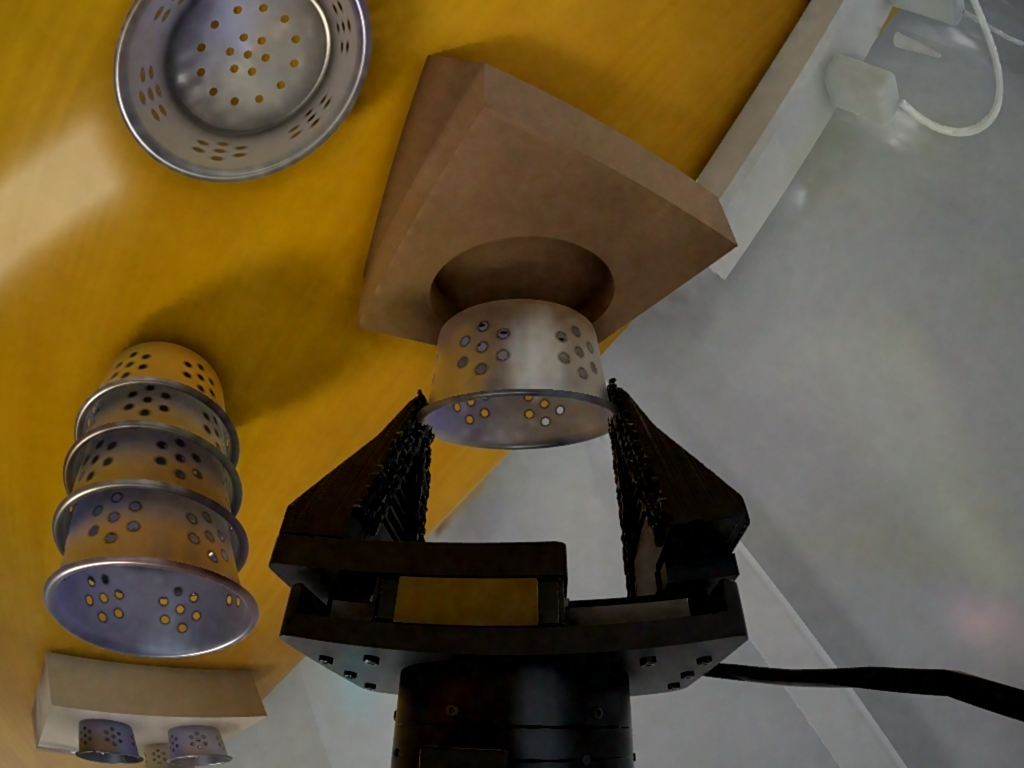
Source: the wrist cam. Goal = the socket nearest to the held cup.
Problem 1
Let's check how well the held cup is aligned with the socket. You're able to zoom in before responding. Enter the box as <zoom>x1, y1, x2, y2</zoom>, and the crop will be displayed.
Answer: <zoom>350, 140, 710, 500</zoom>
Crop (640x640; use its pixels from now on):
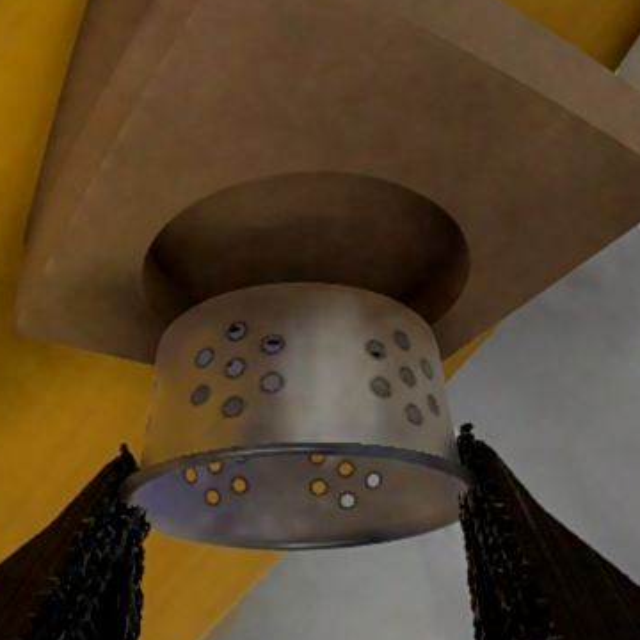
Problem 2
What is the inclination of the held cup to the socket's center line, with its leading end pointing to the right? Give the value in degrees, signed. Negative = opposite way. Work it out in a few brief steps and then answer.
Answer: Leading end at (297, 348)
30 mm back along its center line: (300, 481)
If it were straight, that would be at (304, 477)
The difference has a component of 4.7 px to the left
At about 4.96 px/mm, that's 4.7 / 4.96 = 0.9 mm
Its tail end leans asin(0.9 / 30) = 2° that way, so its leading end points to the right
So: 2
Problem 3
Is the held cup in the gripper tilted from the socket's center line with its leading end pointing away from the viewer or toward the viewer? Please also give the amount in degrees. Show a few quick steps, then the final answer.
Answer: If it were straight, the held cup would be seen about 59° from end-on
It's seen about 64° from end-on
Its tail end leans 64 - 59 = 5° away from the viewer, so its leading end points toward the viewer
So: toward, 5°
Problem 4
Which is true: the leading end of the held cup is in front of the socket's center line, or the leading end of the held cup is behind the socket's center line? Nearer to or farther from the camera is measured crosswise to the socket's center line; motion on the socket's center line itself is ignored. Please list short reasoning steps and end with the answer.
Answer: Leading end at (297, 348), socket at (307, 282)
Gap along the axis ≈ 5.1 mm
Pushed straight in, it lands at (296, 328)
Its miss has a component of 44.9 px away from the viewer
Scale that way ≈ 2.63 px/mm
Offset = 44.9 / 2.63 = 17.1 mm
So: behind
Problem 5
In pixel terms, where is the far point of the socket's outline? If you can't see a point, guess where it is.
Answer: (311, 364)
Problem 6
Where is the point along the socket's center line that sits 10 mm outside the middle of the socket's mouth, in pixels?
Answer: (309, 324)
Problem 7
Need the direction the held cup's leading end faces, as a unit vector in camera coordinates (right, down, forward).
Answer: [-0.02, -0.94, 0.35]
